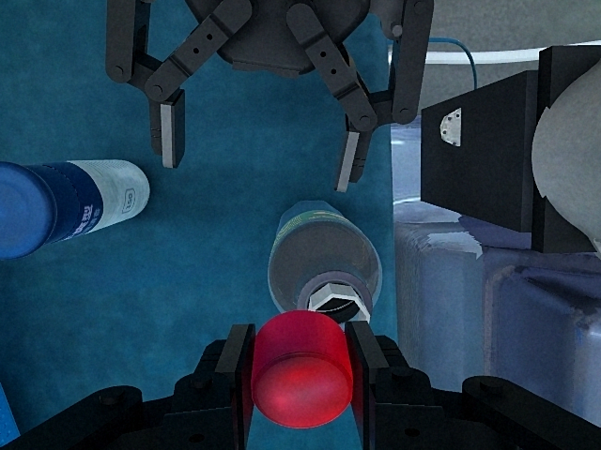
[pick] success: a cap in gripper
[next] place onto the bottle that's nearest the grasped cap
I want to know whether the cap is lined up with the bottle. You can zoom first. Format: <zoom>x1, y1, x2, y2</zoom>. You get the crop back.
<zoom>200, 240, 410, 450</zoom>
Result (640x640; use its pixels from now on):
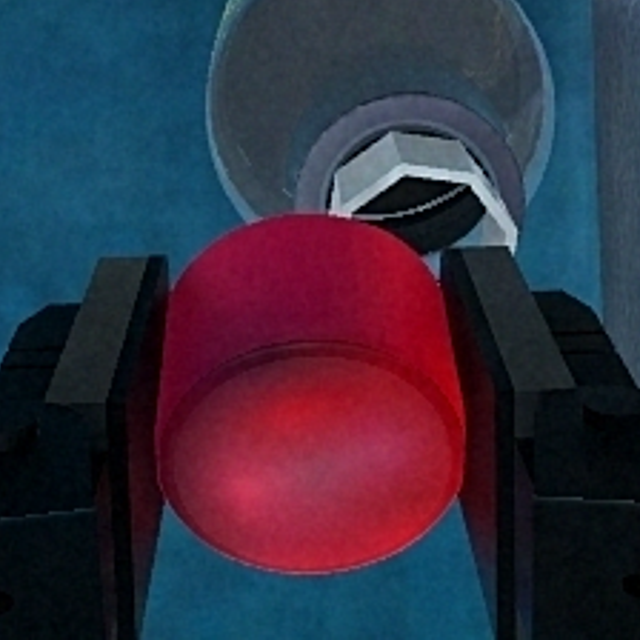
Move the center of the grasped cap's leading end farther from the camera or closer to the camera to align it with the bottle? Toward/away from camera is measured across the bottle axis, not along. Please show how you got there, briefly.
Leading end at (305, 332), bottle at (424, 254)
Gap along the axis ≈ 33.2 mm
Pushed straight on, it lands at (299, 230)
Its miss has a component of 46.9 px closer to the camera
Scale that way ≈ 7.57 px/mm
Offset = 46.9 / 7.57 = 6.2 mm
So: farther
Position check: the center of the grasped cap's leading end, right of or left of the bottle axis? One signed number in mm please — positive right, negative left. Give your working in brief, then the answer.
Leading end at (305, 332), bottle at (424, 254)
Gap along the axis ≈ 33.2 mm
Pushed straight on, it lands at (299, 230)
Its miss has a component of 118.2 px left
Scale that way ≈ 7.86 px/mm
Offset = 118.2 / 7.86 = 15.0 mm
So: -15.0
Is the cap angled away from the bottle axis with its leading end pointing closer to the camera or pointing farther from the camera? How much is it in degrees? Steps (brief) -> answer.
If it were straight, the cap would be seen about 22° from end-on
It's seen about 39° from end-on
Its rear end leans 39 - 22 = 17° farther from the camera, so its leading end points closer to the camera
So: closer, 17°
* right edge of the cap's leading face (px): (446, 309)
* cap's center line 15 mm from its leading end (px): (311, 434)
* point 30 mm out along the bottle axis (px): (453, 348)
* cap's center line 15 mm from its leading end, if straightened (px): (309, 393)
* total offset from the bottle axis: 16.3 mm
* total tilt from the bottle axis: 17°
